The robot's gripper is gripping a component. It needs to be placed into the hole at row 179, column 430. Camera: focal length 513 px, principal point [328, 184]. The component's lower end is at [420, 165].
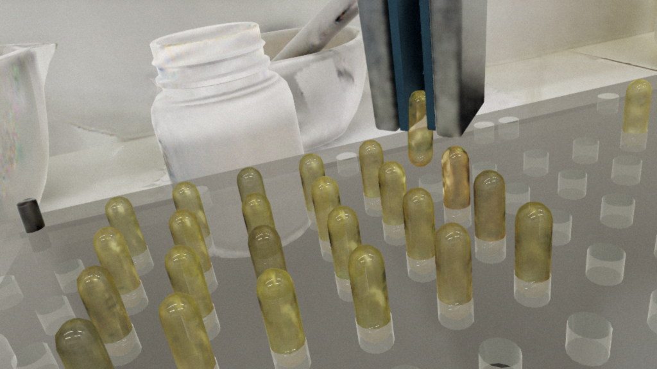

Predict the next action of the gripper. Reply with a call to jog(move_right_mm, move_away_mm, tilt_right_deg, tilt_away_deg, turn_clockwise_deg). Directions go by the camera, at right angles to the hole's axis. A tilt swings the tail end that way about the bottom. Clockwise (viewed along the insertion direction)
jog(2.4, 4.9, -4, 0, 0)
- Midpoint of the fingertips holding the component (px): [430, 113]
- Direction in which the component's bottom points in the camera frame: [0.09, 0.90, 0.44]
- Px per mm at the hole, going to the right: 3.9
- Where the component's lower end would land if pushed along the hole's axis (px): [422, 187]
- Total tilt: 3.6°
